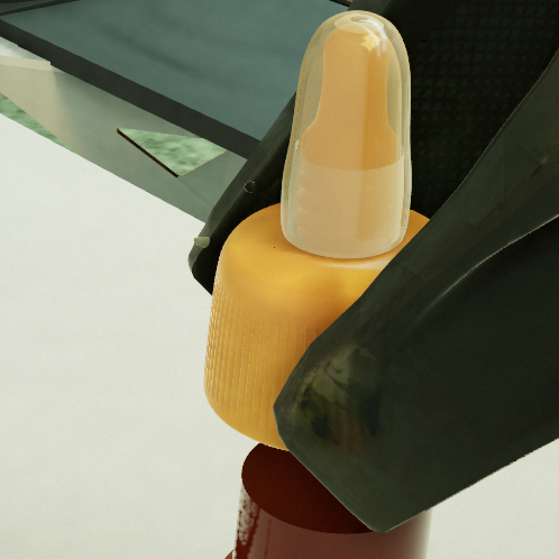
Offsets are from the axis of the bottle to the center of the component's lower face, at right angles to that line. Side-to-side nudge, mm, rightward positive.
1.7 mm

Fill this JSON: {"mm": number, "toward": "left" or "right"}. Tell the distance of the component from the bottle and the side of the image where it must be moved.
{"mm": 1.7, "toward": "right"}

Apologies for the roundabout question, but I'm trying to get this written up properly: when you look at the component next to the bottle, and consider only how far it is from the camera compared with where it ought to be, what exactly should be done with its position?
Move it closer to the camera

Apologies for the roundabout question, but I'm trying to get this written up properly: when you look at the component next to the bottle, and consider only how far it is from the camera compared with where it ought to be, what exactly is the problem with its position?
It's too far from the camera

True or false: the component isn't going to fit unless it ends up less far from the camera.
True
